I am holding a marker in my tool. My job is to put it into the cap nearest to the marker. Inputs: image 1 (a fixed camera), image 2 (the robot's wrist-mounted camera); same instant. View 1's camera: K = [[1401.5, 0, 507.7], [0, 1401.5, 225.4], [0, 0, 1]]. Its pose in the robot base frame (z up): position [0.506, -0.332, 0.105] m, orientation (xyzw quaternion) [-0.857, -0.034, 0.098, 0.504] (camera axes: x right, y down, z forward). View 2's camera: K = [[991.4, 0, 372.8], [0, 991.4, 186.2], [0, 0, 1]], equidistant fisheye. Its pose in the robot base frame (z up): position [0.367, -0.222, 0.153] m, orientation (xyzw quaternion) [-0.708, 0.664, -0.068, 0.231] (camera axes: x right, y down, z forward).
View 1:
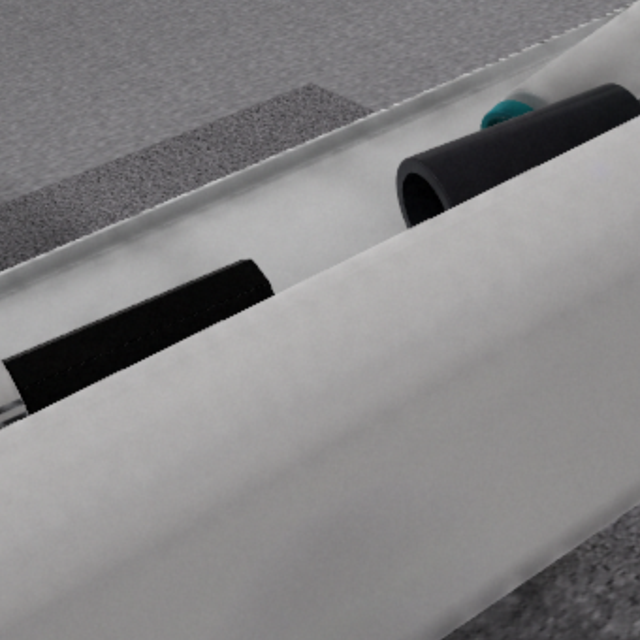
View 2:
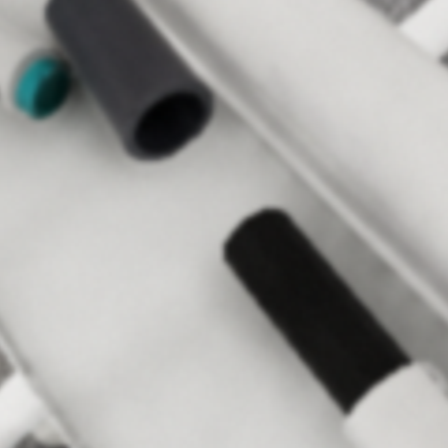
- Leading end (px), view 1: [262, 298]
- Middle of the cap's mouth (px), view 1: [429, 216]
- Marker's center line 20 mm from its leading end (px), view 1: [139, 352]
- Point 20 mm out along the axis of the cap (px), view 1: [319, 263]
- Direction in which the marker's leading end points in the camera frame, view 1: [0.81, -0.37, 0.46]
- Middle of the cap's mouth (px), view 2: [168, 121]
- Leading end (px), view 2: [254, 235]
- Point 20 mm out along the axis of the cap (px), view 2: [221, 192]
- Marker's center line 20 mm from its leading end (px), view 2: [320, 317]
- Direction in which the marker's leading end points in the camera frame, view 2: [-0.60, -0.65, 0.46]
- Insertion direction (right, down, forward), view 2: [-0.58, -0.67, 0.46]
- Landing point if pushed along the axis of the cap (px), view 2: [172, 125]
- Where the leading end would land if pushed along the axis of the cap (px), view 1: [431, 225]
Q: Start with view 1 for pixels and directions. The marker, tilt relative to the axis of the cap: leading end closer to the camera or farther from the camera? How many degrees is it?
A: 1° farther
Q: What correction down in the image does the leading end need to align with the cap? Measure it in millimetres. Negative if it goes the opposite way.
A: -2
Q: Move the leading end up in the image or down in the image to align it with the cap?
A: Up
